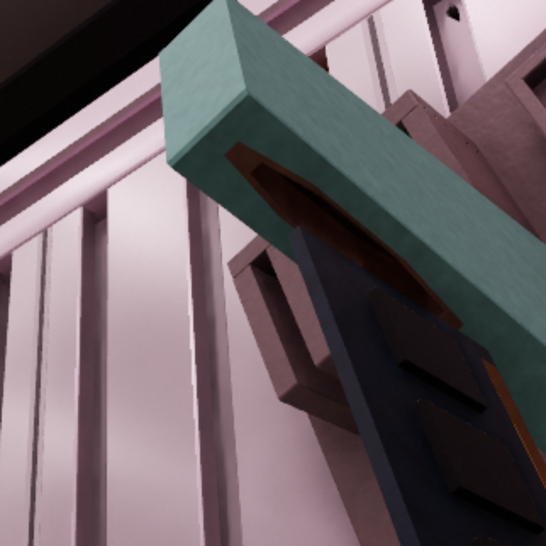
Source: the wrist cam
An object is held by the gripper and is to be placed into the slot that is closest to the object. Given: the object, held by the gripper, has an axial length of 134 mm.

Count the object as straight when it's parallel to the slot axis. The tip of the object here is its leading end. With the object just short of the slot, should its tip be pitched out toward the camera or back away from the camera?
Back away from the camera
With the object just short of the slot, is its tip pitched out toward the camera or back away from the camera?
Out toward the camera
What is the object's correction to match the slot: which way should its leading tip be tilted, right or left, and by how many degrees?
Right, 4 degrees
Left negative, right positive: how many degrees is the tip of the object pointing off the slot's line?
-4°
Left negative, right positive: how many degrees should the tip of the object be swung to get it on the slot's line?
4°
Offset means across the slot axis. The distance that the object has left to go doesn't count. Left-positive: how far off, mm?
-2.6 mm
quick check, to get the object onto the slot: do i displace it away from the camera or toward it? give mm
away from the camera, 6.8 mm
